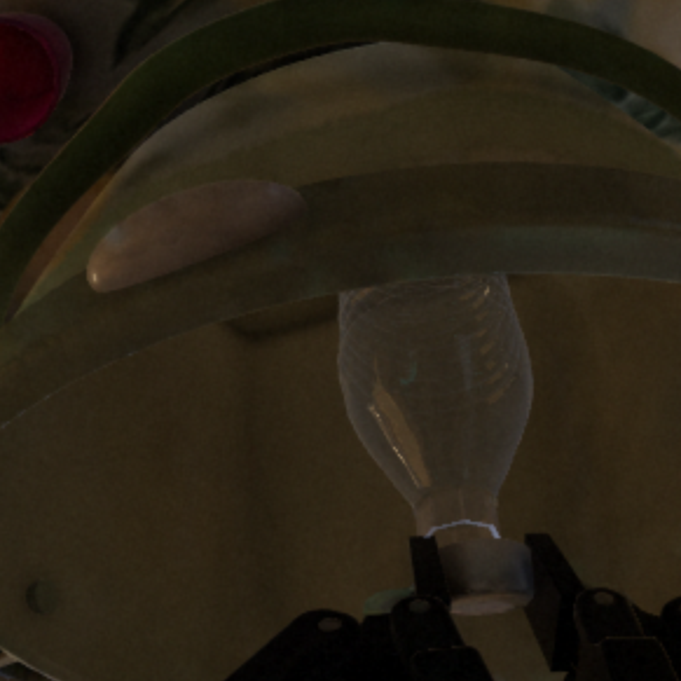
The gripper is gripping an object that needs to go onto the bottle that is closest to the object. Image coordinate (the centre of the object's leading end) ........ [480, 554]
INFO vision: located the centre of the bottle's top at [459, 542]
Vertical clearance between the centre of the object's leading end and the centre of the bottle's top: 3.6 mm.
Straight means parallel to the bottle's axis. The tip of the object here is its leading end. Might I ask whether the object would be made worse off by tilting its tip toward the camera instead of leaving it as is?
Yes

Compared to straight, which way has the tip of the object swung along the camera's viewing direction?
Toward the camera

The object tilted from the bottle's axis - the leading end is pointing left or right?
Right

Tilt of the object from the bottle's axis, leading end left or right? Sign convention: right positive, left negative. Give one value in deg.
+3

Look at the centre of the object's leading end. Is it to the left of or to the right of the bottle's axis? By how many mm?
5.2 mm right
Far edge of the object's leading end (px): [482, 569]
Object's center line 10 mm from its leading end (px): [483, 589]
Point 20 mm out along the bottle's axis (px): [467, 609]
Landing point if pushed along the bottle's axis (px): [478, 542]
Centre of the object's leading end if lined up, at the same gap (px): [461, 553]
